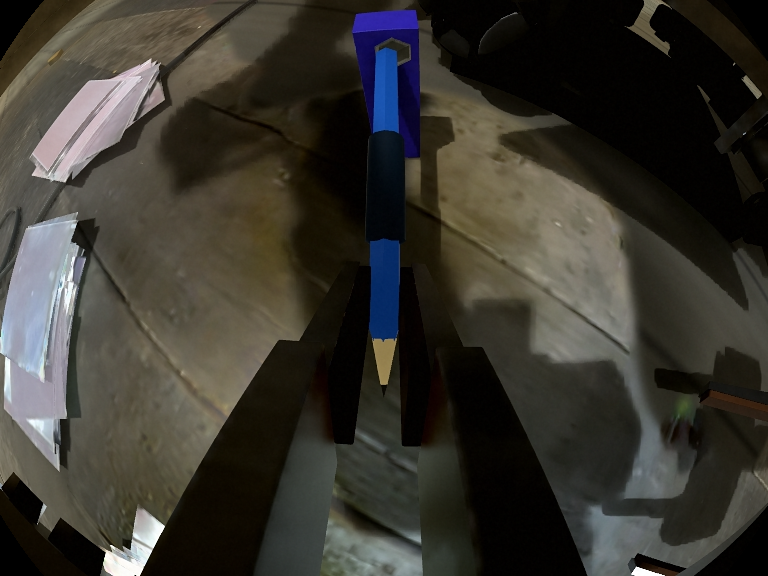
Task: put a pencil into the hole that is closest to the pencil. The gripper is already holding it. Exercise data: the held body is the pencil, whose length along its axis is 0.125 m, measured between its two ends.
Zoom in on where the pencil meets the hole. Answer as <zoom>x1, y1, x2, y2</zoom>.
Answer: <zoom>350, 10, 450, 110</zoom>
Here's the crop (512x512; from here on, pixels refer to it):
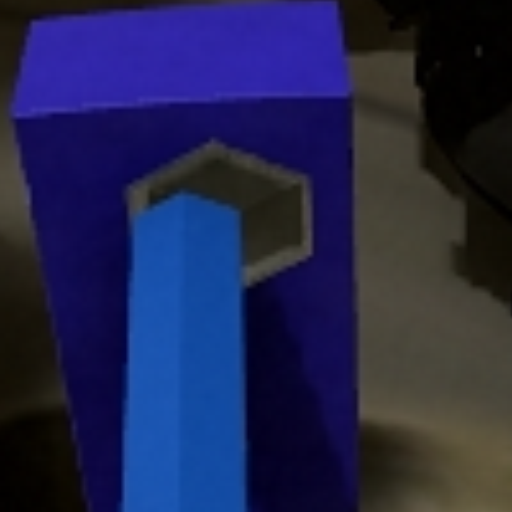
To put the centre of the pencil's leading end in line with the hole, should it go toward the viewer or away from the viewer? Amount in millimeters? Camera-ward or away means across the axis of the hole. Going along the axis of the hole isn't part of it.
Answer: 1 mm toward
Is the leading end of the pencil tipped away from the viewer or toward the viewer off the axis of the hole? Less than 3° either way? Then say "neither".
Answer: Toward
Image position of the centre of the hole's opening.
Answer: (220, 220)
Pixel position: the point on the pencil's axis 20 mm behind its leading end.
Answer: (187, 400)
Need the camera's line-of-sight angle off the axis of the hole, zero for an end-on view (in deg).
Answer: 30.2
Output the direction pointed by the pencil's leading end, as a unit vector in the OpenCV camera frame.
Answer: [0.01, -0.99, 0.13]
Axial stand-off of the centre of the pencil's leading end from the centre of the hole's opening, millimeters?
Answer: 1 mm
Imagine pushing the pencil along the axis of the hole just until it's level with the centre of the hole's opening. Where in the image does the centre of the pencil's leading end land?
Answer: (188, 226)
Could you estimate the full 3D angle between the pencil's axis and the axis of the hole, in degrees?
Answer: 8.7
